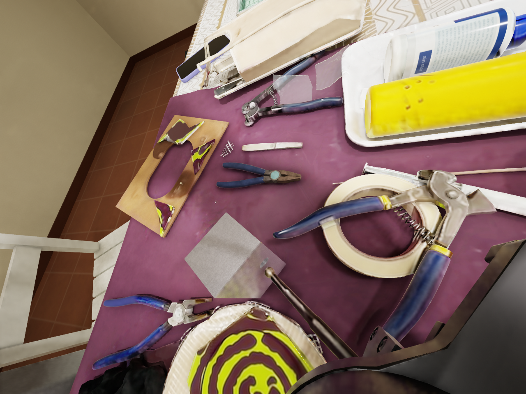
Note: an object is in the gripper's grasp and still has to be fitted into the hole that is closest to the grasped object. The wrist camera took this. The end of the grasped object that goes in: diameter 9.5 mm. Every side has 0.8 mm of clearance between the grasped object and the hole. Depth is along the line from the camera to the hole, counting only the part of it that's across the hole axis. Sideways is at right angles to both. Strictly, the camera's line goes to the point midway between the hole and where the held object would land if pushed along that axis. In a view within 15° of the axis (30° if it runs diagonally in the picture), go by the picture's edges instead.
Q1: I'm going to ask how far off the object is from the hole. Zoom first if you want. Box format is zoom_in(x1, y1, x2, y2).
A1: zoom_in(230, 230, 330, 330)
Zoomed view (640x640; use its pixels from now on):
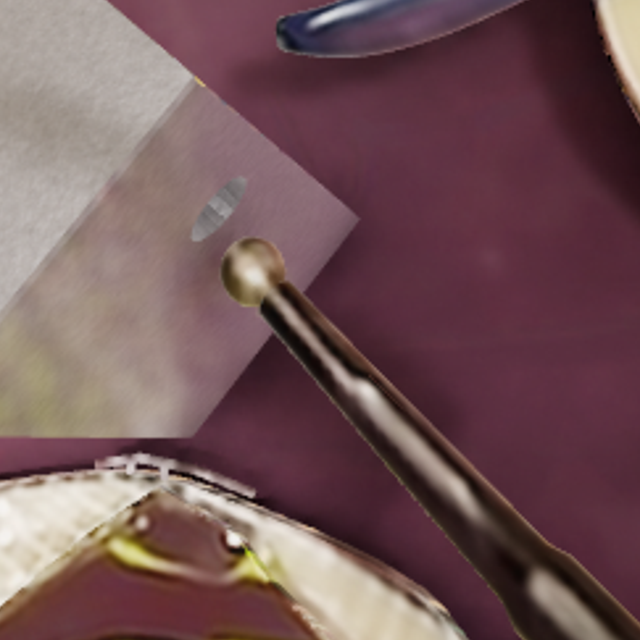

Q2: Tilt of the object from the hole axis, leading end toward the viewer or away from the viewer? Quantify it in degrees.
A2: 12° away

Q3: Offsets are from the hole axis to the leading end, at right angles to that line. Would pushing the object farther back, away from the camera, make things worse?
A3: Yes

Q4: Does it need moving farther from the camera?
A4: No.

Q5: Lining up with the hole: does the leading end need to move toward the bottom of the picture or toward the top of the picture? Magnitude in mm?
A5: 2.9 mm up

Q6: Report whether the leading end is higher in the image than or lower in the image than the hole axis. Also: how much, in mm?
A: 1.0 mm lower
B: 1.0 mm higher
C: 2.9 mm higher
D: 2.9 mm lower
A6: D
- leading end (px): [232, 249]
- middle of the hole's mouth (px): [219, 209]
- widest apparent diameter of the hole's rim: 81 px
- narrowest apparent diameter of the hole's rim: 25 px
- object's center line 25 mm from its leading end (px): [349, 373]
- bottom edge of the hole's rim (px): [192, 240]
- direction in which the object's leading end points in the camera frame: [-0.61, -0.41, 0.68]
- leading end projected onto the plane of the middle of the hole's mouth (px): [221, 239]
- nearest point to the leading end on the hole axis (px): [230, 219]
